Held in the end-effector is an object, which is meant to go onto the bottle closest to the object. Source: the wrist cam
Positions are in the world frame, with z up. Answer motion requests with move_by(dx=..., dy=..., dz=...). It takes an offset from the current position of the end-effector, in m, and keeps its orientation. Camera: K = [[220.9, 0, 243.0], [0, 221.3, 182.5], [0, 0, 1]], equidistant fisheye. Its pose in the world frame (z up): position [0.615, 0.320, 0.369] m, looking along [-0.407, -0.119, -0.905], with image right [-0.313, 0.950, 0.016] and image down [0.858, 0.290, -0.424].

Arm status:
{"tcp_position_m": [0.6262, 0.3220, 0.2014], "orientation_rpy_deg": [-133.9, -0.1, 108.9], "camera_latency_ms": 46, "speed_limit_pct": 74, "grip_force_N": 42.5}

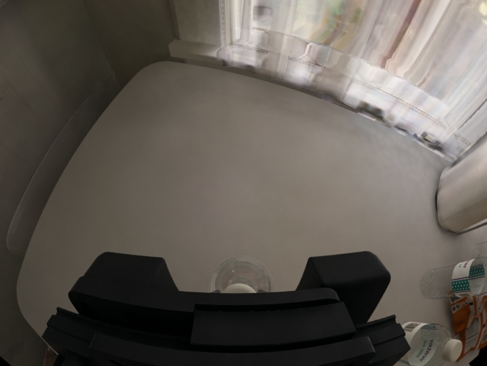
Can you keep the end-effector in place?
move_by(dx=0.0000, dy=0.0000, dz=0.0000)
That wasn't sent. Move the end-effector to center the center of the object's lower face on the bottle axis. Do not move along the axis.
move_by(dx=-0.0099, dy=-0.0009, dz=0.0000)
